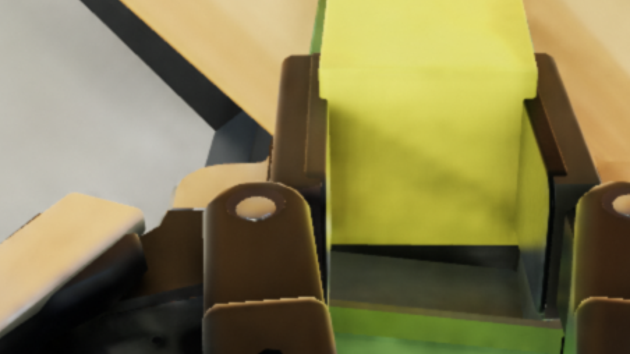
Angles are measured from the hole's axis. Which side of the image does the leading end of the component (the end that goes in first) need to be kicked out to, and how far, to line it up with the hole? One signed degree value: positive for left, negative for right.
6°
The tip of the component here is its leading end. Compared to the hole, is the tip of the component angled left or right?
Right.
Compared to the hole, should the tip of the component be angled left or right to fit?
Left.
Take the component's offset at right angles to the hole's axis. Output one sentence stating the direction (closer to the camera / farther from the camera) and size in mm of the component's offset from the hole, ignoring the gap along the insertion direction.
The component is 2.5 mm farther from the camera.
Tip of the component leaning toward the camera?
No
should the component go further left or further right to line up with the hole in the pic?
further right
